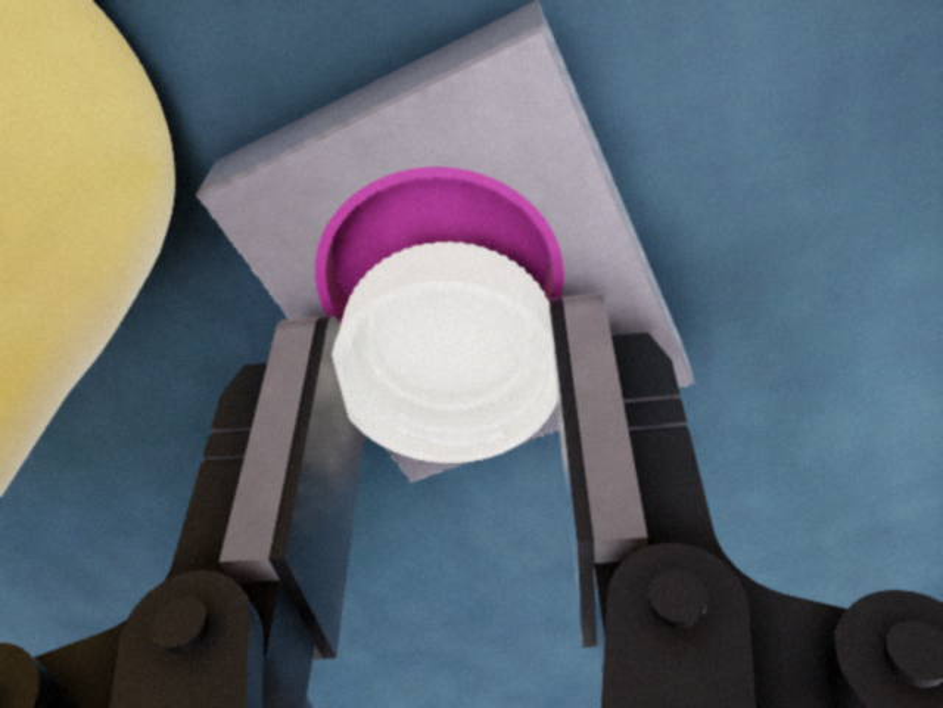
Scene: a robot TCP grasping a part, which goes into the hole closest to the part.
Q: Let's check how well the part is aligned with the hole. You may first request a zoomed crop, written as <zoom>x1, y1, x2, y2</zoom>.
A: <zoom>240, 70, 650, 480</zoom>
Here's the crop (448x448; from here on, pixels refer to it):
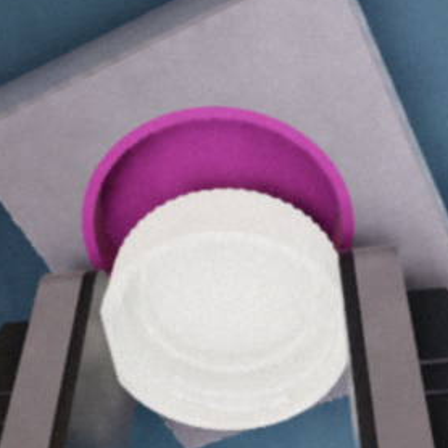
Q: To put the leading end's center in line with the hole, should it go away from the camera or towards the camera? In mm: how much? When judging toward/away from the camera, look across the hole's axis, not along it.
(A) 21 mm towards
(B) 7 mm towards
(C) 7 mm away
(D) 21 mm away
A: B
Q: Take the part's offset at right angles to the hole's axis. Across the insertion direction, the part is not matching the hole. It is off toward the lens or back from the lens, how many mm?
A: Back from the lens, 7 mm.
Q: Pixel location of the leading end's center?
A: (229, 285)
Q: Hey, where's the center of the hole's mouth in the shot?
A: (218, 232)
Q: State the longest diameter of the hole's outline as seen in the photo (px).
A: 249
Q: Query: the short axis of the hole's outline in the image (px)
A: 211
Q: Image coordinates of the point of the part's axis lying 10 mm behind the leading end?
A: (225, 334)
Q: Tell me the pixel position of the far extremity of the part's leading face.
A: (224, 372)
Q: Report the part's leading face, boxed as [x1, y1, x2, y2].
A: [114, 184, 344, 372]
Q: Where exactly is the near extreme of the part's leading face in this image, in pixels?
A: (234, 184)
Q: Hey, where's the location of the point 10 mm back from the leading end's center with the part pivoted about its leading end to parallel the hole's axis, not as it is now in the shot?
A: (226, 334)
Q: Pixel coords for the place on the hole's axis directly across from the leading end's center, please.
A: (217, 240)
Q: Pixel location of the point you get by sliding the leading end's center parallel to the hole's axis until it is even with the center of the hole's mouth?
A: (229, 277)
